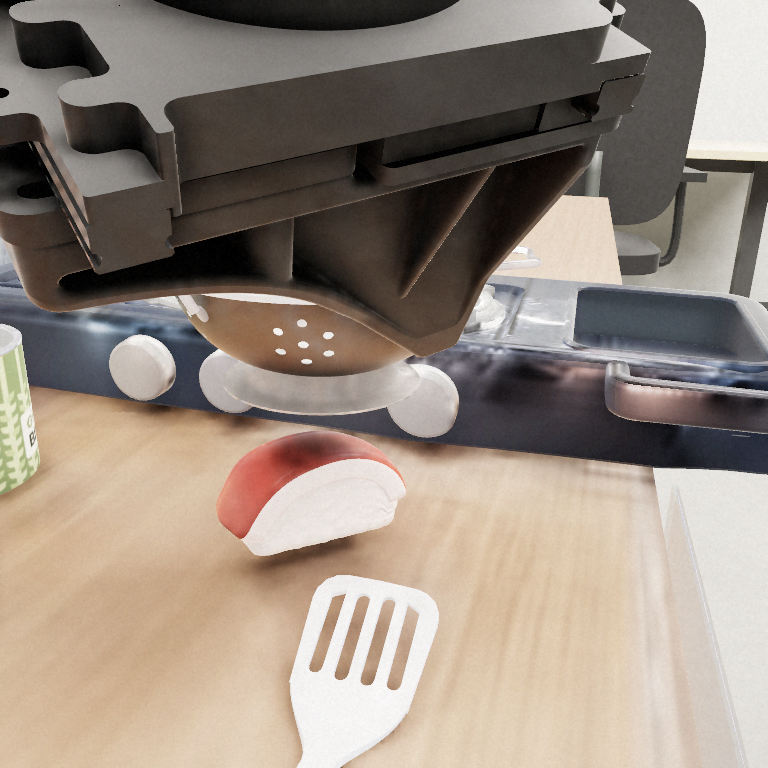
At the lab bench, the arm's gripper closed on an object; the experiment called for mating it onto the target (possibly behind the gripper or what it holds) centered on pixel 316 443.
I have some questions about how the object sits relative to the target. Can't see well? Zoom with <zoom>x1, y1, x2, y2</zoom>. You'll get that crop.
<zoom>180, 240, 460, 520</zoom>
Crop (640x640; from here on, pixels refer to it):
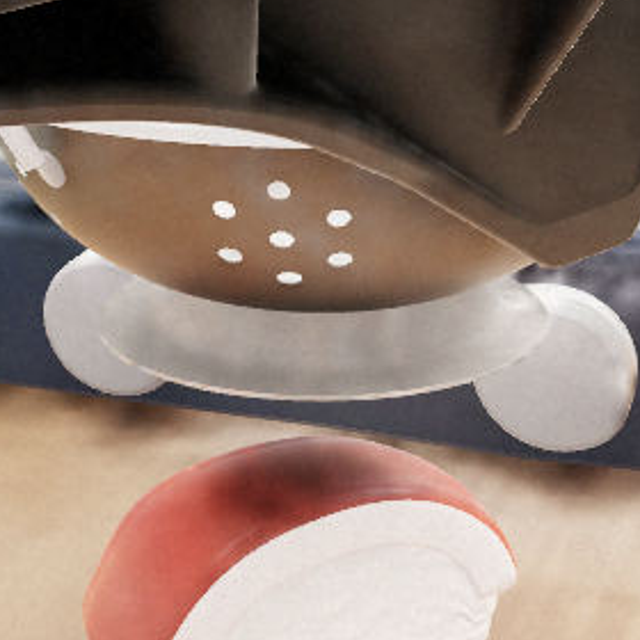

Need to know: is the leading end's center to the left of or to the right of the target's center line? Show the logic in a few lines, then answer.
Leading end at (325, 319), target at (312, 464)
Gap along the axis ≈ 19.8 mm
Pushed straight on, it lands at (326, 453)
Its miss has a component of 13.6 px to the right
Scale that way ≈ 7.28 px/mm
Offset = 13.6 / 7.28 = 1.9 mm
So: Right

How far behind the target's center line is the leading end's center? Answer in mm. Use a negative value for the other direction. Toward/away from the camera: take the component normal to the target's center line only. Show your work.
Leading end at (325, 319), target at (312, 464)
Gap along the axis ≈ 19.8 mm
Pushed straight on, it lands at (326, 453)
Its miss has a component of 11.3 px away from the viewer
Scale that way ≈ 3.01 px/mm
Offset = 11.3 / 3.01 = 3.8 mm
So: 3.8

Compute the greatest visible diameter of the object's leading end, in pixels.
451 px

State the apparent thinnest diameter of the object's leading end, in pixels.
156 px

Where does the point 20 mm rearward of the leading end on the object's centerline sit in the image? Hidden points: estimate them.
(324, 176)

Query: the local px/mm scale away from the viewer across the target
3.1

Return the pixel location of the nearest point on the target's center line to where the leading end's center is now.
(311, 329)
